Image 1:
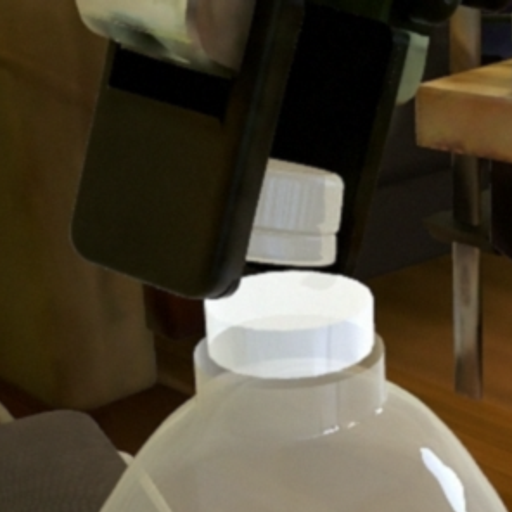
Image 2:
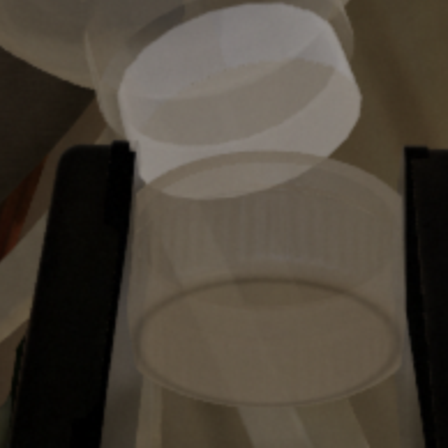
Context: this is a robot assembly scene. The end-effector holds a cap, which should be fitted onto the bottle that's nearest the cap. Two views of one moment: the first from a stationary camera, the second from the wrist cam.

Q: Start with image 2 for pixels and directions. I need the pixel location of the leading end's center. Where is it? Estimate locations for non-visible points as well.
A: [267, 237]
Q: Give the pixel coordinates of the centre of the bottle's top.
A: [248, 134]
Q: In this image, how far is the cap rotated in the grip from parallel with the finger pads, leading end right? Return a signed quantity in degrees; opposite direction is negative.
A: 0
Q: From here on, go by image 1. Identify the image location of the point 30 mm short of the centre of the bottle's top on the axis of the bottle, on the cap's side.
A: [278, 67]
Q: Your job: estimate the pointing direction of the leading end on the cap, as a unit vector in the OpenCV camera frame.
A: [-0.18, 0.97, 0.14]
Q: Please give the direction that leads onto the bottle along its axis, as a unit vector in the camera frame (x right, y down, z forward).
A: [0.00, 0.93, 0.36]
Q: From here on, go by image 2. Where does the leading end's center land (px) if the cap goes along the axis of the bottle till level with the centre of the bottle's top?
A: [250, 182]
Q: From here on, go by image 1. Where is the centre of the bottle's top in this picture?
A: [288, 298]
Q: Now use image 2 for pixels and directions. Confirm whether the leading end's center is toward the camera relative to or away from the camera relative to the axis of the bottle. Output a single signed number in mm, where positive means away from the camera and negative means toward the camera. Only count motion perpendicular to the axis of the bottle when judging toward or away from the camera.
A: 8
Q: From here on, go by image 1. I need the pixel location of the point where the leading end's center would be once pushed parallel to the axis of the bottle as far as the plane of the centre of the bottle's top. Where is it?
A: [232, 289]
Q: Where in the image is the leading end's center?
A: [229, 244]
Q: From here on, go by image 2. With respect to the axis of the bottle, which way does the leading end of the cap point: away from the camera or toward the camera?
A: Away
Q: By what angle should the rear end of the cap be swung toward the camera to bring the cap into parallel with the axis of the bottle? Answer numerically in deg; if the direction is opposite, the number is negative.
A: -7
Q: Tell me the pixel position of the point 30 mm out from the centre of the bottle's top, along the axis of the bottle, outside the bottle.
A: [349, 446]
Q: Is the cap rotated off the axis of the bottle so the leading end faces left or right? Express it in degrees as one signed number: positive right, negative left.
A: 15
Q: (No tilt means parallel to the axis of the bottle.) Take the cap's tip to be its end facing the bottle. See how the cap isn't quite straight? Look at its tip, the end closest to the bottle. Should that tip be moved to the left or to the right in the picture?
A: Left
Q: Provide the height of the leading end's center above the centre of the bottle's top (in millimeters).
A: 6 mm
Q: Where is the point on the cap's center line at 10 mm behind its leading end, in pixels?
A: [266, 332]
